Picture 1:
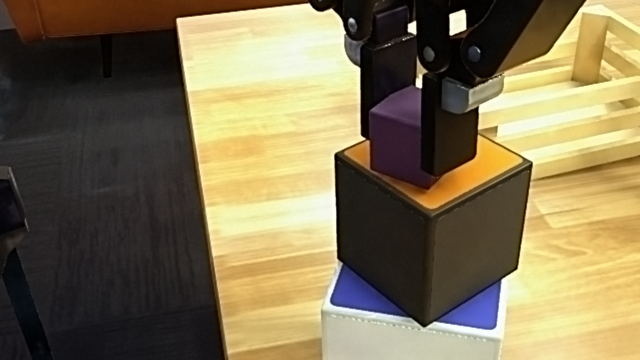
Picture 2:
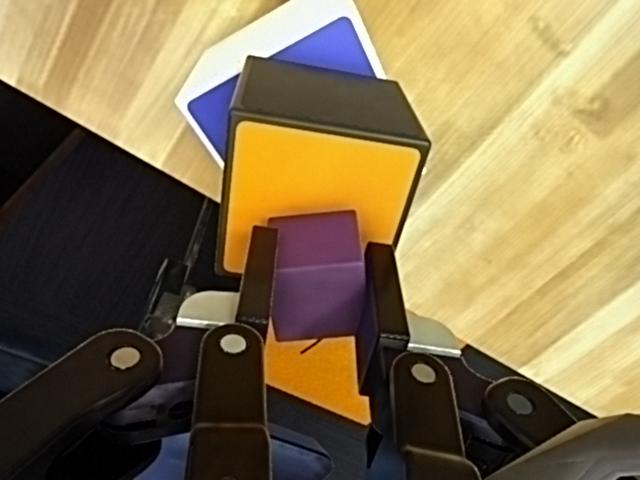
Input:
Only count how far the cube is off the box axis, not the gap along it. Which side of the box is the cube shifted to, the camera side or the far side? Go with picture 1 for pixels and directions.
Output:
The camera side, 9 mm.
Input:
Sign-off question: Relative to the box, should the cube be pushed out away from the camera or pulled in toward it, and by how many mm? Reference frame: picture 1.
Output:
Out away from the camera, 9 mm
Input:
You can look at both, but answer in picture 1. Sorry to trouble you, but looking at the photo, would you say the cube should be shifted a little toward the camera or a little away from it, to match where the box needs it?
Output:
away
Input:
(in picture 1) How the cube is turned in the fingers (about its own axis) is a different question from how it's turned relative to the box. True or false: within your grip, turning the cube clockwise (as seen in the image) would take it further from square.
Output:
False
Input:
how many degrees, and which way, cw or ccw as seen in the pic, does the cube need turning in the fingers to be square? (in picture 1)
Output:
16° cw
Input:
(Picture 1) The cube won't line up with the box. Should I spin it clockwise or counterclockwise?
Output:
Spin it 16° clockwise.
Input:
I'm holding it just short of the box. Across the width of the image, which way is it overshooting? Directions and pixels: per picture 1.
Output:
To the left.
